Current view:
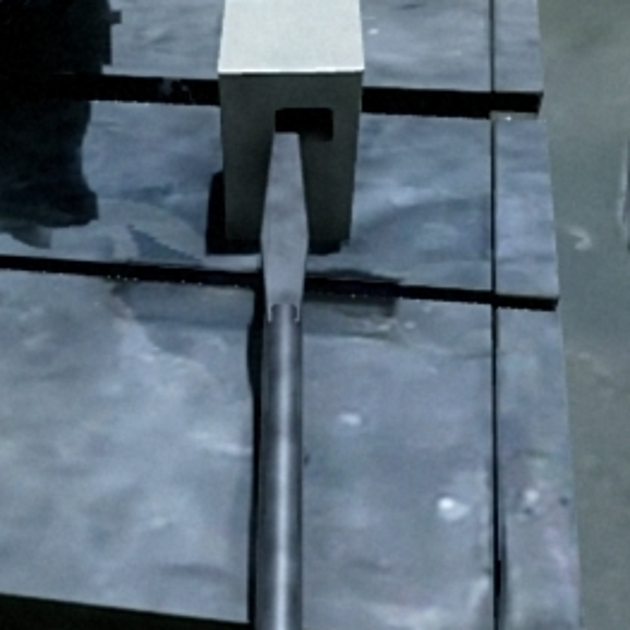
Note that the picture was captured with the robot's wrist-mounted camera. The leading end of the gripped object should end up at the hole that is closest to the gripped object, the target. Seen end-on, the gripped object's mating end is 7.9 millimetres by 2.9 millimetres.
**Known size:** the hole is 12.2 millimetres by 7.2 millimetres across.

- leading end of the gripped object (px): (285, 134)
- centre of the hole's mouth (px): (303, 125)
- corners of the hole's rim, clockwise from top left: (273, 108), (335, 107), (333, 142), (274, 143)
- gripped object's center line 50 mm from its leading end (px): (283, 323)
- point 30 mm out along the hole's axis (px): (303, 211)
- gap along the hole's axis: 3 mm
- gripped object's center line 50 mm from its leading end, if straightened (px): (282, 292)
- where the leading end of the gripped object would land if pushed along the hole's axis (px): (285, 126)

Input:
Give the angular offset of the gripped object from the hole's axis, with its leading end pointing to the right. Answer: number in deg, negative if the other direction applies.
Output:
0

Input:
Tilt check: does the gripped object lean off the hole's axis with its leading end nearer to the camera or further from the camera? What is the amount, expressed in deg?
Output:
nearer, 8°

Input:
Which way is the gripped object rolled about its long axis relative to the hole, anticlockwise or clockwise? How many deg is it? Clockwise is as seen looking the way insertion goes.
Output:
clockwise, 1°
